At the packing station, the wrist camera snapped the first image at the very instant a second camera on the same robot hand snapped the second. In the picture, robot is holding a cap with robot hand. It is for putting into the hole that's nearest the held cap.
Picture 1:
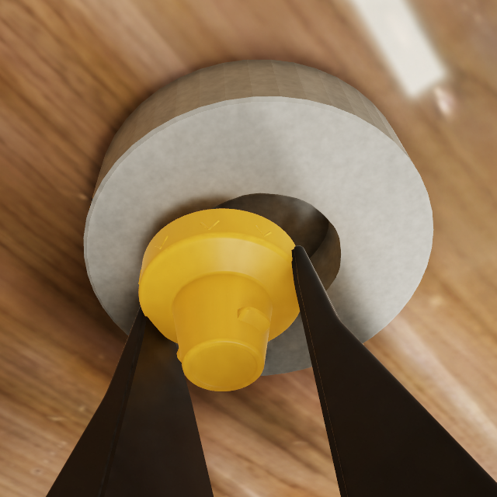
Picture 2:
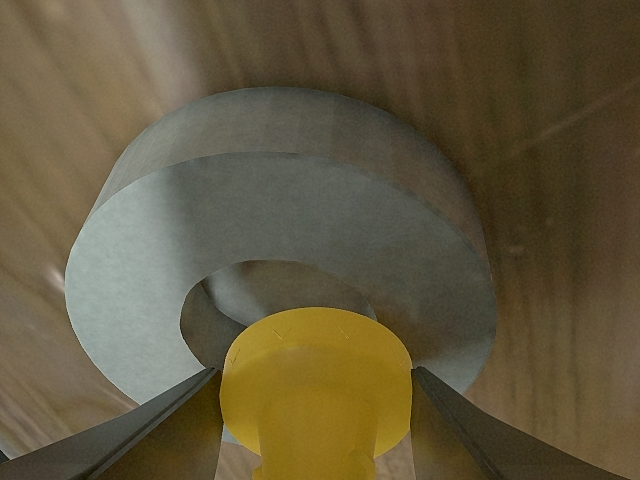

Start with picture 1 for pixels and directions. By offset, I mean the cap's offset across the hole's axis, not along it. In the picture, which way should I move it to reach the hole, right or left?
right

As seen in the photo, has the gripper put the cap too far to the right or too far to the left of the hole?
It has put it too far to the left.

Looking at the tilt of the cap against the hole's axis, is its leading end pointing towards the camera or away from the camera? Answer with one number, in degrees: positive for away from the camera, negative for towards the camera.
-3

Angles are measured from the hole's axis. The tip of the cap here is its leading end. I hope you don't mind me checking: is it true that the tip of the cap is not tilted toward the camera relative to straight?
No

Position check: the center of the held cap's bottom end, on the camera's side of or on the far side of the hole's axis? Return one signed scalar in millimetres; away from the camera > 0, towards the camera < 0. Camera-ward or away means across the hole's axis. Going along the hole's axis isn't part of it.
-2.7

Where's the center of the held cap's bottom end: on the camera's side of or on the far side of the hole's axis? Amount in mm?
2.7 mm to the camera's side
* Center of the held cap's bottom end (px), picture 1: (221, 271)
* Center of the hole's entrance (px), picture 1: (260, 262)
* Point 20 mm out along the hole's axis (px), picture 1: (267, 314)
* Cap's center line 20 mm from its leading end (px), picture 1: (222, 330)
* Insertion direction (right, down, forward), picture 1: [-0.06, -0.60, 0.80]
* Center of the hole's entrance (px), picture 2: (279, 333)
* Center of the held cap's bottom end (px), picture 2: (318, 374)
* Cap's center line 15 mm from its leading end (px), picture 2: (316, 433)
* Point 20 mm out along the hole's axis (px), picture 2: (269, 411)
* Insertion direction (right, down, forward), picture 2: [0.06, -0.65, 0.76]
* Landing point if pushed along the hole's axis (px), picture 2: (319, 353)
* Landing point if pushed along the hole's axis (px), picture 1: (221, 257)
